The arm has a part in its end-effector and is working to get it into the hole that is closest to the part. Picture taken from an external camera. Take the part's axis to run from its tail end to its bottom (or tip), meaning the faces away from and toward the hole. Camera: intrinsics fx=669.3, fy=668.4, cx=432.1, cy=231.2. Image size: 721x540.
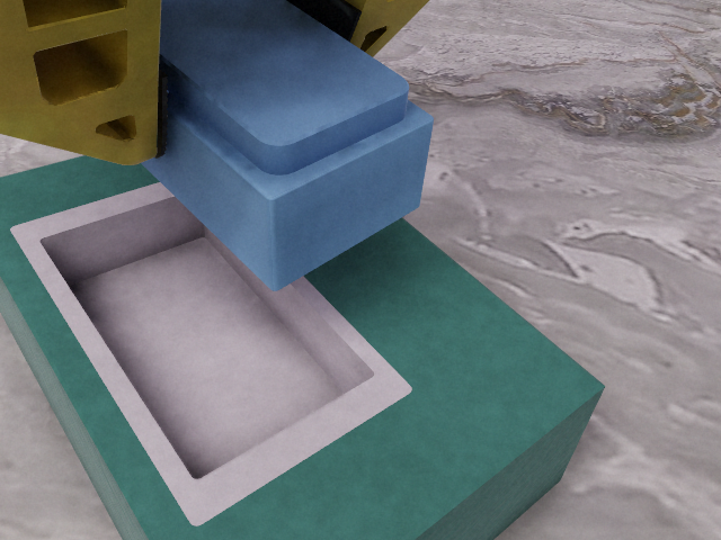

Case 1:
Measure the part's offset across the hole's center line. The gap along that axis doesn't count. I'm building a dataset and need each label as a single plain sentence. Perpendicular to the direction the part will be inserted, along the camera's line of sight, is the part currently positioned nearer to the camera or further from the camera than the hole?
It is positioned further from the camera.
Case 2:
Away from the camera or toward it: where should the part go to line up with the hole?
Toward it
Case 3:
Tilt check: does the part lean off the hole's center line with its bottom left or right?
right
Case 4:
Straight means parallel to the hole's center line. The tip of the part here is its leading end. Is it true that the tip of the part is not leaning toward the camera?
Yes
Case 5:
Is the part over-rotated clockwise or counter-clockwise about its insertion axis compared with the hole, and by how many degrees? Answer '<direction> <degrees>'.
counter-clockwise 4.9
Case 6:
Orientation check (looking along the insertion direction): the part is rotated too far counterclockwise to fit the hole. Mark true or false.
True
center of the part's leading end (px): (239, 148)
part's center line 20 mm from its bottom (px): (231, 51)
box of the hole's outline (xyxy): [38, 188, 376, 481]
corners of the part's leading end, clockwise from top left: (69, 94), (215, 48), (421, 206), (274, 293)
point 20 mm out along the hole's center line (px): (188, 222)
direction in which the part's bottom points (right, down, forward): [-0.14, 0.71, 0.69]
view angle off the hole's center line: 45.0 degrees
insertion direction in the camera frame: [-0.14, 0.77, 0.62]
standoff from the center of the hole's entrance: 2.69 cm
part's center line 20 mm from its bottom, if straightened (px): (234, 46)
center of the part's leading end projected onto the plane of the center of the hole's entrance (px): (244, 257)
